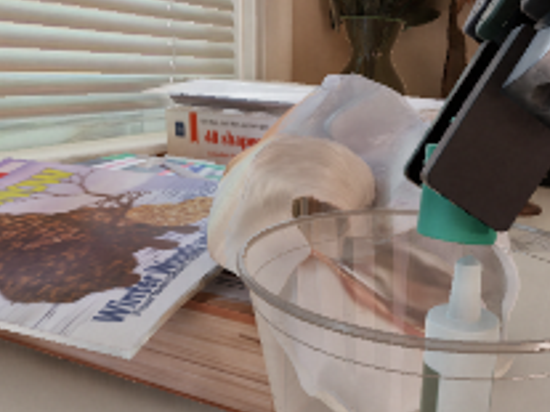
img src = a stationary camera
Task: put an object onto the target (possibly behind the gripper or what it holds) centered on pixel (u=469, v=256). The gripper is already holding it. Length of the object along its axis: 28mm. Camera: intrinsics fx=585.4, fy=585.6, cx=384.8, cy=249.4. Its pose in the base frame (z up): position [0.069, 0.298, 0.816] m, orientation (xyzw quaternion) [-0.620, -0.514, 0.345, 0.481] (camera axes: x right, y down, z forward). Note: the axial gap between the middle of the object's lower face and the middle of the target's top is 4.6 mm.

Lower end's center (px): (455, 239)
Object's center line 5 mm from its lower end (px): (458, 218)
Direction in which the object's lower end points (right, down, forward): [-0.14, 0.98, 0.13]
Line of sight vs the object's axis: 85 degrees
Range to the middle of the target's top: 14.1 cm
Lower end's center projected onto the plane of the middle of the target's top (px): (453, 258)
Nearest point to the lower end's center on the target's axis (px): (471, 238)
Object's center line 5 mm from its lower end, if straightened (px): (457, 218)

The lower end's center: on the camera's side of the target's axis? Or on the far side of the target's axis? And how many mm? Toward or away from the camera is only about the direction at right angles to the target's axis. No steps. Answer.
2.3 mm to the camera's side

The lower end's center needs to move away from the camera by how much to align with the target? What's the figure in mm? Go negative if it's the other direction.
2.3

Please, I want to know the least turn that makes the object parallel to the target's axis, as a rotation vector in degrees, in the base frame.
[7, 8, 0]

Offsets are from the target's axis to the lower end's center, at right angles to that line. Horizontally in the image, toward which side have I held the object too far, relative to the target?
The left.

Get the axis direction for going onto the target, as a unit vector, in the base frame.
[0.00, 0.00, -1.00]

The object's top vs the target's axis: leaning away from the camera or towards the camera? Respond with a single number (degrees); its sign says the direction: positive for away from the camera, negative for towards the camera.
10

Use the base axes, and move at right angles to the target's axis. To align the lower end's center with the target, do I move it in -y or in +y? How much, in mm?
4.4 mm +y
